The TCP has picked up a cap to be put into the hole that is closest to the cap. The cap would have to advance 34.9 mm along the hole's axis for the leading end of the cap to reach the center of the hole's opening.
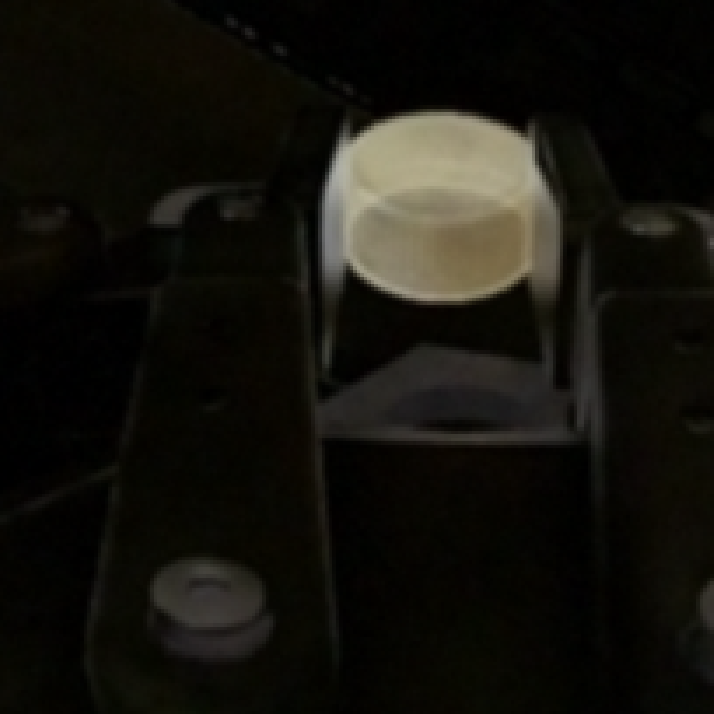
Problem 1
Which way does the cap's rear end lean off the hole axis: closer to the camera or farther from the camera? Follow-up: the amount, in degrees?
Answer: 2° closer
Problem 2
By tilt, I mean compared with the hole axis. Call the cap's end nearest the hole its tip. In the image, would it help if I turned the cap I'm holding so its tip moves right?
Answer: Yes
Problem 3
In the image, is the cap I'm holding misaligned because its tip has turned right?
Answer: No
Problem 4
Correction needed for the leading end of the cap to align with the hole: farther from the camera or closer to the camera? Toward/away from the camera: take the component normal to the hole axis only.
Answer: closer
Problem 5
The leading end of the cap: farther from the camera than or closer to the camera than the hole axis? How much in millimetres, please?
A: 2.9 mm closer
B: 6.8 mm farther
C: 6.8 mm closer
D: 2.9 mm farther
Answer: B
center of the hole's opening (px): (454, 449)
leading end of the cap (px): (440, 238)
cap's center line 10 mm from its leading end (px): (442, 178)
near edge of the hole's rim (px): (460, 521)
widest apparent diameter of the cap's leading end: 197 px
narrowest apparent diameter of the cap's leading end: 117 px
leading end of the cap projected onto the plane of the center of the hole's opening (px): (455, 417)
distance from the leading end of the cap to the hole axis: 6.9 mm
